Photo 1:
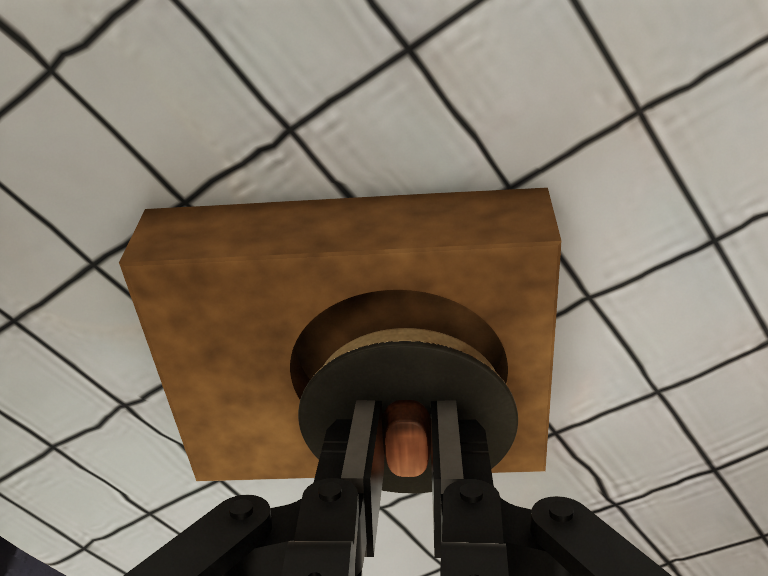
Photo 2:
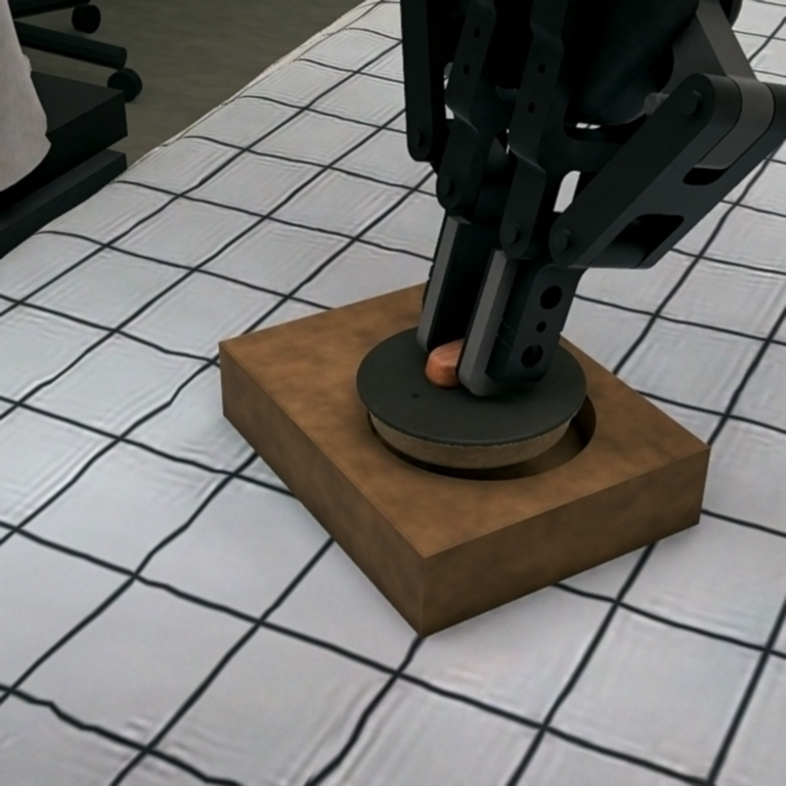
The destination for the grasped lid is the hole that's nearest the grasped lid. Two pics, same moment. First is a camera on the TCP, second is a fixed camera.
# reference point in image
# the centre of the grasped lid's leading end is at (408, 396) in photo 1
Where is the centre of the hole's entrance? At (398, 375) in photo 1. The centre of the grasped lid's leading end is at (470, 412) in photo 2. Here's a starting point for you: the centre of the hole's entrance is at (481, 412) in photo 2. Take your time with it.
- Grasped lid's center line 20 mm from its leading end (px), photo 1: (406, 451)
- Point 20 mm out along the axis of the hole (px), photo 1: (397, 428)
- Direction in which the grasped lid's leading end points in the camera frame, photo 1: [0.05, -0.62, 0.78]
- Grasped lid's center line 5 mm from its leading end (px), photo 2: (470, 396)
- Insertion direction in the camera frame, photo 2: [-0.01, 0.83, 0.55]
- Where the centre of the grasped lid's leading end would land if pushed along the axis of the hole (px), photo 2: (469, 422)
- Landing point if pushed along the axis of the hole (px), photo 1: (408, 388)

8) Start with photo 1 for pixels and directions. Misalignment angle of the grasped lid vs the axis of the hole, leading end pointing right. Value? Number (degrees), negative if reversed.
1

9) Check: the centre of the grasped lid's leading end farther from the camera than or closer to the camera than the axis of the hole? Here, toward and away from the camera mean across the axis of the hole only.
Farther

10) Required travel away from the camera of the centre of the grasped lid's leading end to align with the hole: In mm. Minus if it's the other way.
-5.2

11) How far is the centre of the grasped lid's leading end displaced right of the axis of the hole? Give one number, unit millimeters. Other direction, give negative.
2.9

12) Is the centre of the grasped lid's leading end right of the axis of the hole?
Yes

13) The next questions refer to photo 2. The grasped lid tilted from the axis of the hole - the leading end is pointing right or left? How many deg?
Right, 1°
